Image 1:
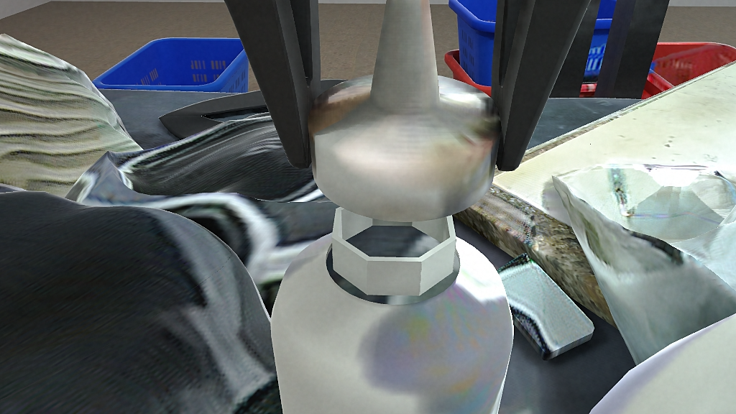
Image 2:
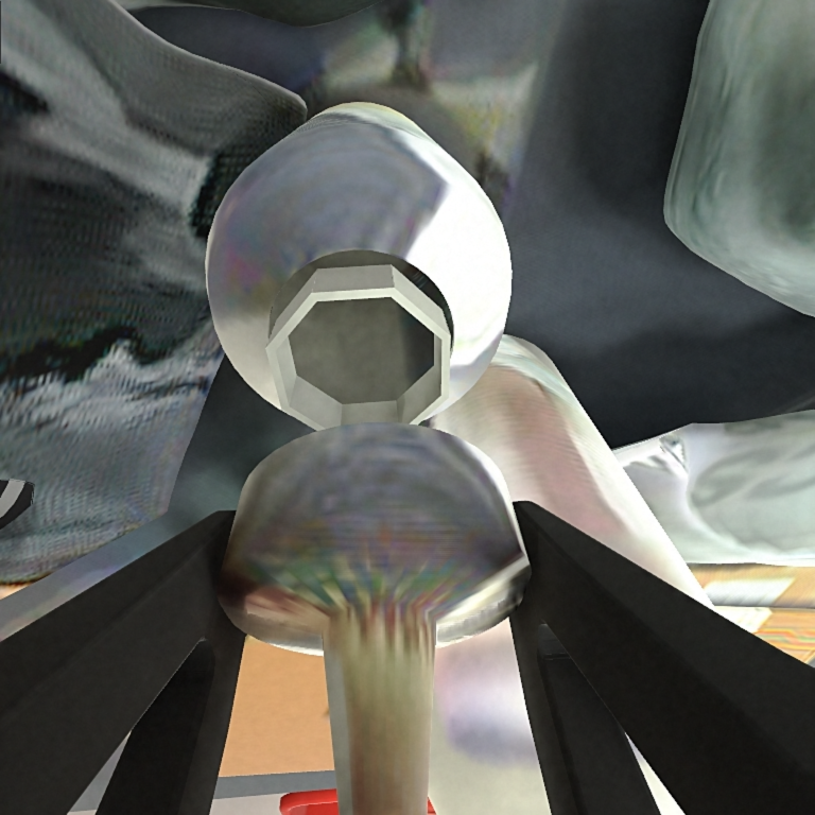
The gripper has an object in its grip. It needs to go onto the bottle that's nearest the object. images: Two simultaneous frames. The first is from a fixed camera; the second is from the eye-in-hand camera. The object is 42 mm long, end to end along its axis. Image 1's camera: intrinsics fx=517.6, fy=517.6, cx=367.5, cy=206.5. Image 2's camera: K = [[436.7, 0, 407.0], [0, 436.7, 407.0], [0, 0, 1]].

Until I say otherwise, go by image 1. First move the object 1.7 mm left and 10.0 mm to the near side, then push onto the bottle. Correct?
Not yet. That move goes the wrong way. Swing the object's rear end 5° to the far side, pivoting on its leading end. Move the object 1.7 mm left and 10.0 mm to the far side. Then slide it straight on.
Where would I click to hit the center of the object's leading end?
(402, 167)
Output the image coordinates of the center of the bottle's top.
(393, 222)
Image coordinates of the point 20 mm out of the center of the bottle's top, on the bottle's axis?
(394, 149)
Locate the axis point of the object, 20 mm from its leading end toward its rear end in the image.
(405, 76)
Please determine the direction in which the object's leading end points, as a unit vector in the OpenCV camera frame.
[0.01, 0.79, 0.62]
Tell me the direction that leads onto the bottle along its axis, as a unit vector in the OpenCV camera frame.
[0.01, 0.84, 0.54]
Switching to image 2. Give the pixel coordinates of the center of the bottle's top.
(362, 374)
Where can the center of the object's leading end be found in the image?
(377, 512)
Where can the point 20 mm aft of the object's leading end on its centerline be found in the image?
(380, 667)
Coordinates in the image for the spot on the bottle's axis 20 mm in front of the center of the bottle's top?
(360, 456)
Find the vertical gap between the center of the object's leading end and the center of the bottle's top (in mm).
20.9
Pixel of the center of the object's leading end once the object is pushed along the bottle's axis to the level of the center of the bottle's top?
(375, 421)
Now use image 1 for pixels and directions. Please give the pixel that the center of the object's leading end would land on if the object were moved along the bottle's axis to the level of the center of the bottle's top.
(400, 247)
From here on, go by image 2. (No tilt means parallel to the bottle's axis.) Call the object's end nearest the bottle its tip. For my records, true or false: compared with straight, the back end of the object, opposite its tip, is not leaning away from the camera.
False
